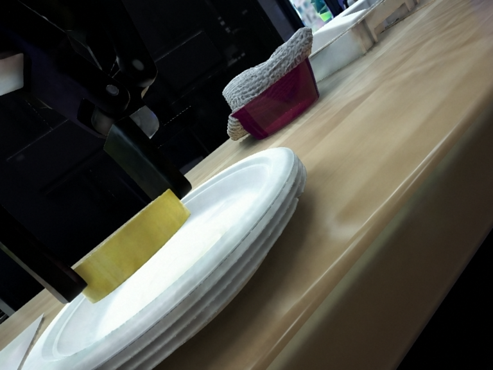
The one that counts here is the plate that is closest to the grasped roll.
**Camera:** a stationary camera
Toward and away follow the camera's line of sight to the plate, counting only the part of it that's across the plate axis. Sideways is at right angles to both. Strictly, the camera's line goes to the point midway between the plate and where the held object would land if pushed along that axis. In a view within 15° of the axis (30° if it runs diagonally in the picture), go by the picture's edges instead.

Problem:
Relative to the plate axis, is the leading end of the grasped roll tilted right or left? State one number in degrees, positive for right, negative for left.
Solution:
1.1

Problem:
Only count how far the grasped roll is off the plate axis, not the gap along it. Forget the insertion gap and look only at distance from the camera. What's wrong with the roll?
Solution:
Too close to the camera.

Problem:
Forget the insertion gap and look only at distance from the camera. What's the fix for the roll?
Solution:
Move it away from the camera.

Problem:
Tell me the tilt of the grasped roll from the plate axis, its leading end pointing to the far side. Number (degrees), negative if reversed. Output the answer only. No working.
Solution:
-5.0

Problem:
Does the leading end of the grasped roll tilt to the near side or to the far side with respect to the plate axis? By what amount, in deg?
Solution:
near side, 5.0°
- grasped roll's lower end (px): (144, 253)
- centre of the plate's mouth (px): (166, 235)
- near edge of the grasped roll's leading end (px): (147, 262)
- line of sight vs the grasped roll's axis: 83.9°
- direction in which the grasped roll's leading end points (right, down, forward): [0.64, 0.75, 0.16]
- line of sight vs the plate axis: 78.6°
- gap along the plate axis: 8.1 mm
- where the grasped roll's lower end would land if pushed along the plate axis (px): (158, 268)
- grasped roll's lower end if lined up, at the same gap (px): (156, 224)
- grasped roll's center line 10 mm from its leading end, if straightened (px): (126, 234)
